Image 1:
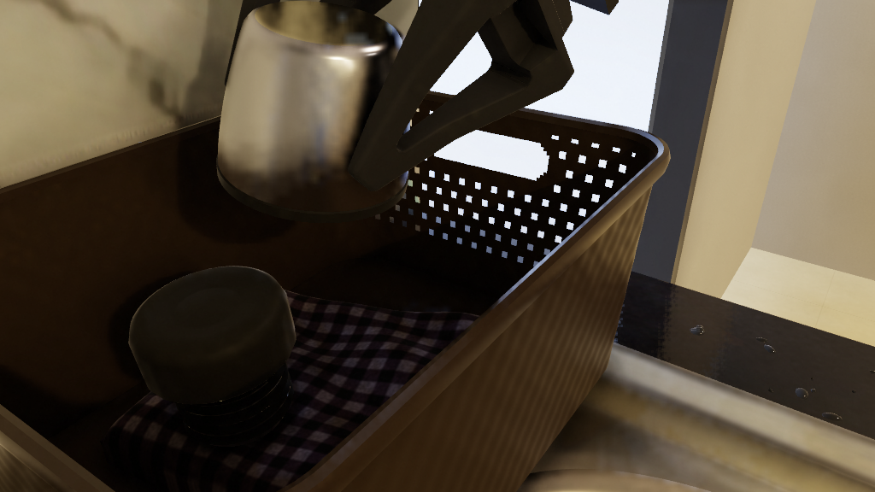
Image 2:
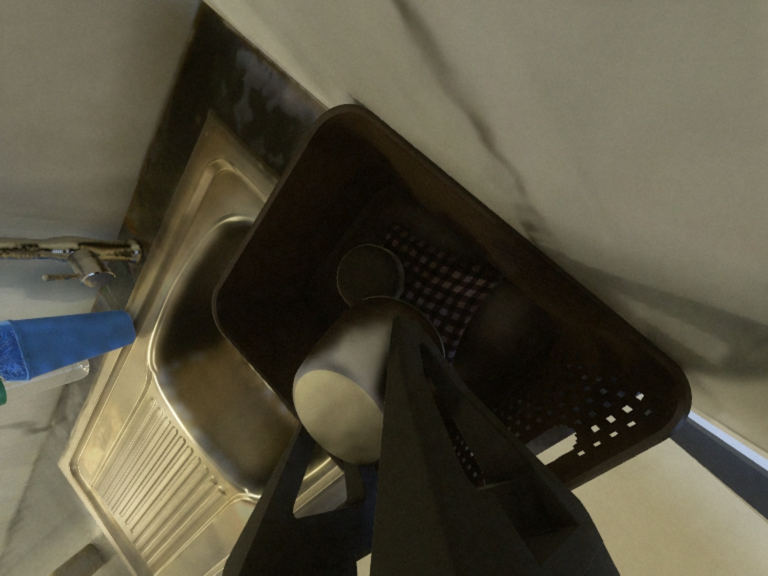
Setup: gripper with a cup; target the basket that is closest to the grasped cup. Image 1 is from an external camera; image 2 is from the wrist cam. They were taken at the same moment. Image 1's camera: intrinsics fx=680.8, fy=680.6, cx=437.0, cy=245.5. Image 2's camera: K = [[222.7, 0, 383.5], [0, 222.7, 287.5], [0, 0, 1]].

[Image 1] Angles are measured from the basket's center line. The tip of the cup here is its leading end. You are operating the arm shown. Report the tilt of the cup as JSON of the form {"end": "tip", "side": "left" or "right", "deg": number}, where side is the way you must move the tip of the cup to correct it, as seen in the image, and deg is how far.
{"end": "tip", "side": "right", "deg": 8}
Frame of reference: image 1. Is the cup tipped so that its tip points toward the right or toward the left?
Its tip points toward the left.
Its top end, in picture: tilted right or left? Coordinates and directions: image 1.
right
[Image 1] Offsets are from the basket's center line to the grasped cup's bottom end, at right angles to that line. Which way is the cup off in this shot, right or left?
It's off to the right.
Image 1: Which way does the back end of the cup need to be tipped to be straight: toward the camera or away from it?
The back end needs to be tipped away from the camera.
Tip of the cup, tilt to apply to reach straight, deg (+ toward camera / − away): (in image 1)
7°
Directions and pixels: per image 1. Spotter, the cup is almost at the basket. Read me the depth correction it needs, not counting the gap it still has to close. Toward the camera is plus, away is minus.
+2.8 mm
